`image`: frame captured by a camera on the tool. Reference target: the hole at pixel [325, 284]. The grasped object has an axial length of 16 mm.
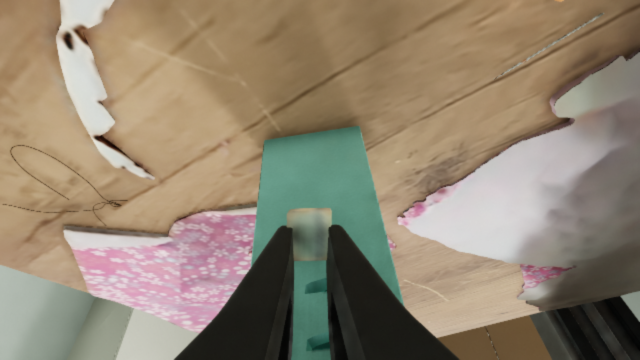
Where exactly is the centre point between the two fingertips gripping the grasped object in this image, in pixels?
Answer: (310, 243)
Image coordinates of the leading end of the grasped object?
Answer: (309, 259)
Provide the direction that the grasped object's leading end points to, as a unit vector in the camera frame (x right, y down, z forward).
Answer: [-0.02, 0.84, 0.55]
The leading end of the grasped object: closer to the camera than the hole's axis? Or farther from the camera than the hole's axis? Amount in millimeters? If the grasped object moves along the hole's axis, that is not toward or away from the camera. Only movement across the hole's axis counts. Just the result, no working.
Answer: 9.5 mm closer
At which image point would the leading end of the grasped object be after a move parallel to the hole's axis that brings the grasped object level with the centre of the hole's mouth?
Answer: (326, 312)
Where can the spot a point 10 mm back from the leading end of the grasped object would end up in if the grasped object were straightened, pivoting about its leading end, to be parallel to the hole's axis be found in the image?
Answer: (301, 236)
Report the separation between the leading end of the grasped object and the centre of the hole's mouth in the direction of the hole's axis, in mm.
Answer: 35.4
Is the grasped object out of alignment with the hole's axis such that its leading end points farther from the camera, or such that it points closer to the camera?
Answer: Closer
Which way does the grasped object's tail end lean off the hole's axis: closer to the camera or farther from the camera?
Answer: Farther
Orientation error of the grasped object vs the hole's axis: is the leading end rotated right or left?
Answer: Left
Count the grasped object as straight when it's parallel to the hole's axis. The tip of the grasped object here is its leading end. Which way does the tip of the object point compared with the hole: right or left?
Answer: Left
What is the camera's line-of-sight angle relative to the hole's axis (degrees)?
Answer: 26
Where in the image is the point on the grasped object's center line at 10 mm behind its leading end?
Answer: (309, 229)
